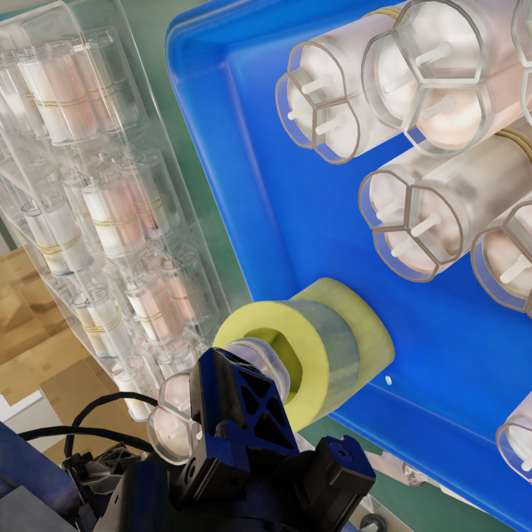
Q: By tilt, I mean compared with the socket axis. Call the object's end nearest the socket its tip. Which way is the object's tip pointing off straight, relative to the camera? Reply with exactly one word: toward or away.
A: away
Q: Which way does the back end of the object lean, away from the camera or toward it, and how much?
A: Toward the camera, 8 degrees.
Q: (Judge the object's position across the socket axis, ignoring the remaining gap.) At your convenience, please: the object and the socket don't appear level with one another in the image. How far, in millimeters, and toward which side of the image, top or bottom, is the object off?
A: Toward the bottom, 2.4 mm
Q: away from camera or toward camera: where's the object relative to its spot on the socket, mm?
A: away from camera, 3.3 mm
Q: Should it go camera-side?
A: Yes.
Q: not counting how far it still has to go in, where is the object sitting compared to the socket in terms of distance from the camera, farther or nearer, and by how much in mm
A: farther, 3.3 mm
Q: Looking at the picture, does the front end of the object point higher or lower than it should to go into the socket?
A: higher
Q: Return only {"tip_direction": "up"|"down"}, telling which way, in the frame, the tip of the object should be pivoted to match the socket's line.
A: {"tip_direction": "down"}
